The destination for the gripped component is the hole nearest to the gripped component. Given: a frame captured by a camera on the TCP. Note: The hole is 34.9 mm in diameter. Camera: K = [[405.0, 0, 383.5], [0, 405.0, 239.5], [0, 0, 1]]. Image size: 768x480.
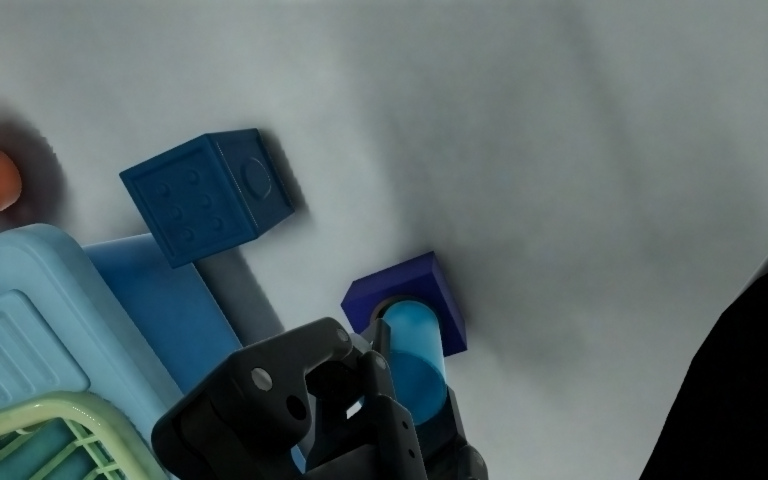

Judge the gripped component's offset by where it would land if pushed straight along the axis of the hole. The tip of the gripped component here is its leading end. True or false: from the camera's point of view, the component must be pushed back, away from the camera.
True
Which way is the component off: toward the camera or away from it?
Toward the camera, 3.3 mm.
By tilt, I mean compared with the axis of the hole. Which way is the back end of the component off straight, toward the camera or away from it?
Away from the camera, by 2°.
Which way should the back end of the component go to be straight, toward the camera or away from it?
Toward the camera, by 2°.
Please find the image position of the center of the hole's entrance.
x=405, y=328
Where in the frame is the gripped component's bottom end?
x=410, y=324
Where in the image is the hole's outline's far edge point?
x=401, y=354
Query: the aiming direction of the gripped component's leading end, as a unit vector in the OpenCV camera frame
[0.15, -0.33, 0.93]
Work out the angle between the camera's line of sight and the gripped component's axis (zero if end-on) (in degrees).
32 degrees
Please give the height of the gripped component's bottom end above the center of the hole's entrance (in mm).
0.8 mm
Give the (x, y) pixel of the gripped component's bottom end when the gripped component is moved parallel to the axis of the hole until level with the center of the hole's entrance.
x=410, y=323
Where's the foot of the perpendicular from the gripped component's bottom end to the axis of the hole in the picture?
x=405, y=328
